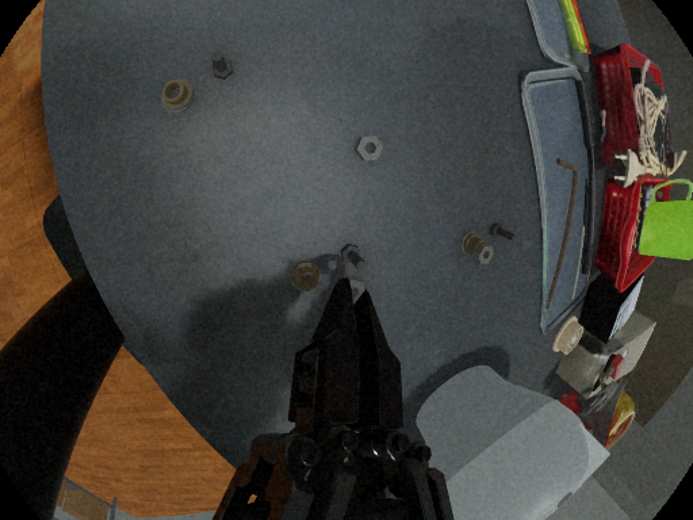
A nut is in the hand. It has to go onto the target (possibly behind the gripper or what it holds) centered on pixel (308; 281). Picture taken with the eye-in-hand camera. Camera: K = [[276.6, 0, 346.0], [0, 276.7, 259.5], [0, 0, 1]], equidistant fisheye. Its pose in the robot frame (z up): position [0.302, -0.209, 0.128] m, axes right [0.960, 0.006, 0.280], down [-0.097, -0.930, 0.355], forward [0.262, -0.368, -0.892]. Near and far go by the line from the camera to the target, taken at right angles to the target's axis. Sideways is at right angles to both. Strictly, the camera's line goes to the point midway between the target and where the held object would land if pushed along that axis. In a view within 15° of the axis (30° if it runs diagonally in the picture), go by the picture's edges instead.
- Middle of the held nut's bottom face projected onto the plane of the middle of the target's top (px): [341, 275]
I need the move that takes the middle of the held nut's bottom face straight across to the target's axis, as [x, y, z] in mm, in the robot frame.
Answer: [-16.3, -1.3, 0.0]
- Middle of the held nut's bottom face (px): [348, 286]
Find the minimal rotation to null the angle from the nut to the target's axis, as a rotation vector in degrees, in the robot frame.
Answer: [-4, -2, 0]
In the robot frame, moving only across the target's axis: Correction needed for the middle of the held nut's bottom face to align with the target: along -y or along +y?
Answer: -y
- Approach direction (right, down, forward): [-0.28, -0.35, 0.89]
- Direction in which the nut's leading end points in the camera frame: [-0.31, -0.41, 0.86]
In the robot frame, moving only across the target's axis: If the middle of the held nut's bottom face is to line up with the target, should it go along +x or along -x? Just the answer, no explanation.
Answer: -x
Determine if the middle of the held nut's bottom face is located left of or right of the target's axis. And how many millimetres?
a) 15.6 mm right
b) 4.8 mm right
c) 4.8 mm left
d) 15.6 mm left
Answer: a
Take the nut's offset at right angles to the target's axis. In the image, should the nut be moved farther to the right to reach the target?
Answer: No
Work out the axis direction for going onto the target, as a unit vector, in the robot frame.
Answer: [0.00, 0.00, -1.00]
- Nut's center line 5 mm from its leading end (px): [352, 292]
